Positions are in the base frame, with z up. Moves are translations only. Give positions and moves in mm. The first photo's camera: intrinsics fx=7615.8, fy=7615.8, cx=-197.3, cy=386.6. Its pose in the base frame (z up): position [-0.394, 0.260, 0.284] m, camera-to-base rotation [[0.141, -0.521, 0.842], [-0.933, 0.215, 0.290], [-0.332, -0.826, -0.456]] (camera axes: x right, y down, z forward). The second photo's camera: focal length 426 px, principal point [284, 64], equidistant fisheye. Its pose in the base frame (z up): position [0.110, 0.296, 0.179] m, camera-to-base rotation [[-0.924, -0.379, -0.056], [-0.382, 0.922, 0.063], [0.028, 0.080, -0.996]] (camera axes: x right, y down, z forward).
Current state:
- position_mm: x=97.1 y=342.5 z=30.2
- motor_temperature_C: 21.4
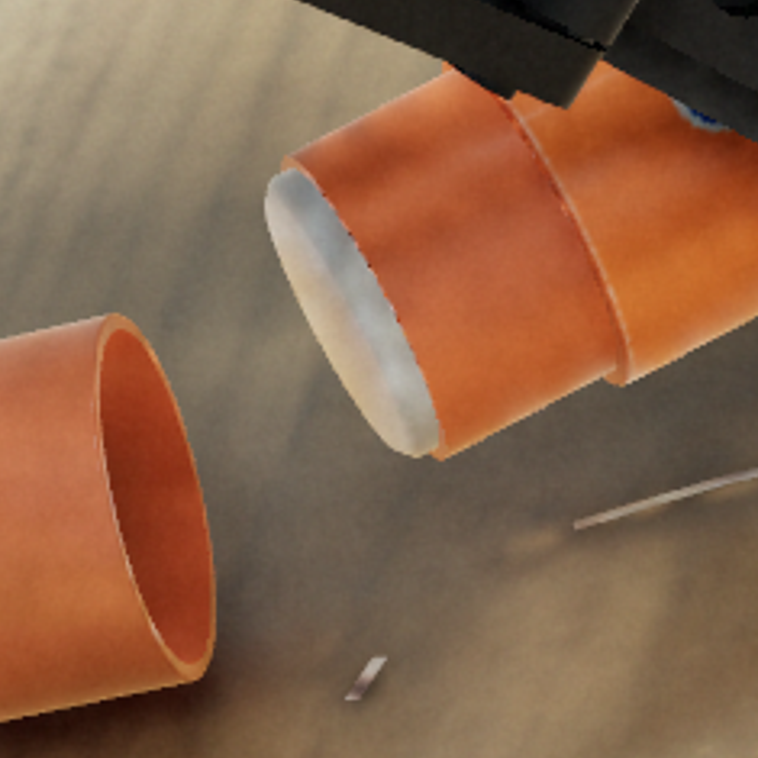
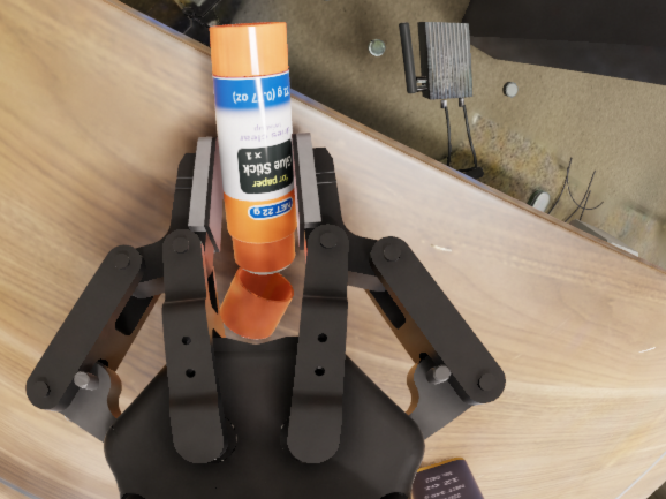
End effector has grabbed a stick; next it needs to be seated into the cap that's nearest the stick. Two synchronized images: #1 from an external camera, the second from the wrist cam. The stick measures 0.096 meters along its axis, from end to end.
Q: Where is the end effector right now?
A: x=97.1 y=342.5 z=30.2
